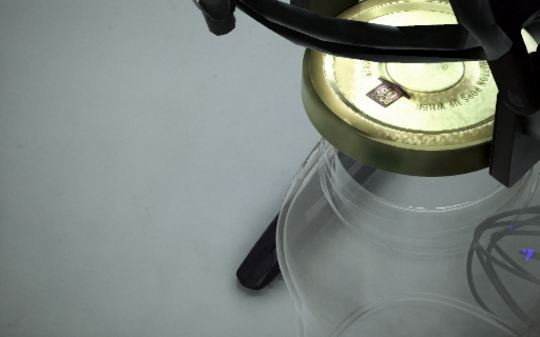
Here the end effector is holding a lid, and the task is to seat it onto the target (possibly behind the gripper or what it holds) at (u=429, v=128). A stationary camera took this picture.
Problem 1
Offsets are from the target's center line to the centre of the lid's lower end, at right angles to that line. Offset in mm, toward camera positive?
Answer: -4.5 mm

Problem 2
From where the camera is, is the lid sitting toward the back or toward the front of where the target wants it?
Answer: back

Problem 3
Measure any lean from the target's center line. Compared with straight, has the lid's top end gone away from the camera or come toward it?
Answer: Away

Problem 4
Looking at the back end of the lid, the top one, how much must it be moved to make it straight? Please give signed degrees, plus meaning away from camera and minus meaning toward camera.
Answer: -9°

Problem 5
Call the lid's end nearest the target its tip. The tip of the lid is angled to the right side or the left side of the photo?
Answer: It is angled to the left side.

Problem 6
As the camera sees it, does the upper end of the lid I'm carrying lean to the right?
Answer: Yes

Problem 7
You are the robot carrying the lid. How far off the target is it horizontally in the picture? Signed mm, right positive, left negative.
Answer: -1.7 mm
